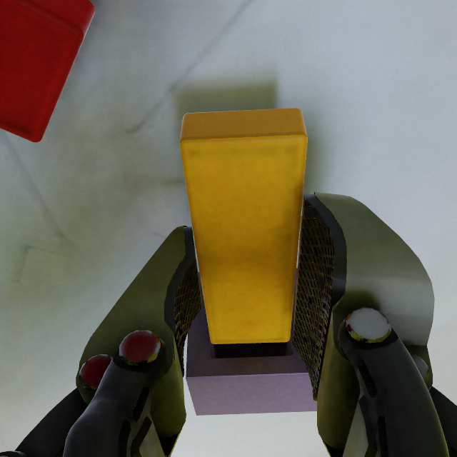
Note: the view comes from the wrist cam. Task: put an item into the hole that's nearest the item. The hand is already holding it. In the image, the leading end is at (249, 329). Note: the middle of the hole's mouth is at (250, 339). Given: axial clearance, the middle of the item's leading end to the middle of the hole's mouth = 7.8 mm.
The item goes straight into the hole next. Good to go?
Not yet. Swing the item's rear end 3° towards the camera, pivoting on its leading end. Then guide it straight in.

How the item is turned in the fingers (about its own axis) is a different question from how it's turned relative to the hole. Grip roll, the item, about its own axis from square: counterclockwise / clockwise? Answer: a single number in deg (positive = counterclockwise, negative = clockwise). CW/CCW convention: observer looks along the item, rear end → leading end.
0

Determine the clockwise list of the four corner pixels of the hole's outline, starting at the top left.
(210, 323), (289, 320), (293, 355), (210, 358)

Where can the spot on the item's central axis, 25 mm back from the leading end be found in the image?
(248, 289)

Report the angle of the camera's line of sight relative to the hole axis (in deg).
27

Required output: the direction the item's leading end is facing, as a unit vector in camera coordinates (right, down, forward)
[0.05, 0.70, 0.71]

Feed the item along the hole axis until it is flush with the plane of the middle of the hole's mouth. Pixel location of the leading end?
(249, 339)

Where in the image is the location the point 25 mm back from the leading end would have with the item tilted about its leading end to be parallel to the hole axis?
(249, 292)

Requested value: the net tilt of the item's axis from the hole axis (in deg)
3
